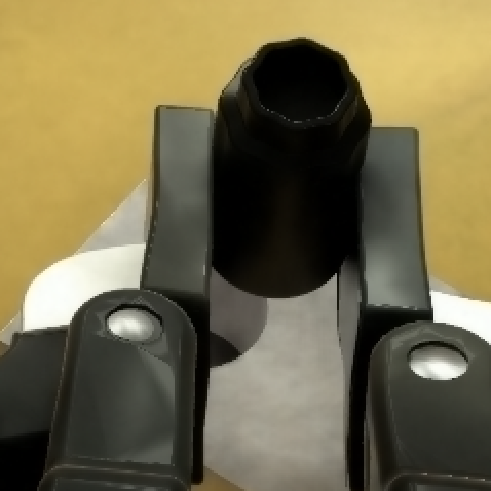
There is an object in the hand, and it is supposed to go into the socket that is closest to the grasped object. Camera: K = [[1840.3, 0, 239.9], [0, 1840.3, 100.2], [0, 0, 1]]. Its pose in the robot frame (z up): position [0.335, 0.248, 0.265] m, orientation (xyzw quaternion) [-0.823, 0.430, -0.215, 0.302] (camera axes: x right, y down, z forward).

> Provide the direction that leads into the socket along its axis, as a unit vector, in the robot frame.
[0.00, 0.00, -1.00]
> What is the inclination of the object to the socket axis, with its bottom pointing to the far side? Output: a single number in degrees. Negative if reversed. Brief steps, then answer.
Bottom at (274, 233)
20 mm back along its center line: (291, 133)
If it were straight, that would be at (294, 113)
The difference has a component of 19.3 px to the near side
At about 7.0 px/mm, that's 19.3 / 7.0 = 2.8 mm
Its back end leans asin(2.8 / 20) = 8° that way, so its bottom points to the far side
Answer: 8
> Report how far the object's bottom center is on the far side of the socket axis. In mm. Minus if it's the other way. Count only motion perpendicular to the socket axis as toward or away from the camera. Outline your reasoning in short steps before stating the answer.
Bottom at (274, 233), socket at (189, 303)
Gap along the axis ≈ 20.9 mm
Pushed straight in, it lands at (256, 342)
Its miss has a component of 28.4 px to the near side
Scale that way ≈ 6.64 px/mm
Offset = 28.4 / 6.64 = 4.3 mm
Answer: -4.3
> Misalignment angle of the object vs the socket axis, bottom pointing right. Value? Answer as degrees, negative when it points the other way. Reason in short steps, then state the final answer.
Bottom at (274, 233)
20 mm back along its center line: (291, 133)
If it were straight, that would be at (294, 113)
The difference has a component of 1.1 px left
At about 9.58 px/mm, that's 1.1 / 9.58 = 0.1 mm
Its back end leans asin(0.1 / 20) = 0° that way
Answer: 0
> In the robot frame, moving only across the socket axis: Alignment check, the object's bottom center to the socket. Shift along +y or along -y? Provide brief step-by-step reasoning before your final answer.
Move right ≈ -8.6 mm, along [0.44, -0.90, 0.00]
Move to the far side ≈ 4.3 mm, along [0.90, 0.44, 0.00]
y: -8.6 × -0.9 + 4.3 × 0.44 = 9.6 mm
Answer: +y
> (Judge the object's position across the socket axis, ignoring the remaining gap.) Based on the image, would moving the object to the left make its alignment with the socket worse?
No
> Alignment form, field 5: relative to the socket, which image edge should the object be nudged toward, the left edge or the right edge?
Left edge
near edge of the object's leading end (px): (265, 299)
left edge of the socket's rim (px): (111, 292)
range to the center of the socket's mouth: 22.7 cm
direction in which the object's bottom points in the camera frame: [-0.07, 0.58, 0.81]
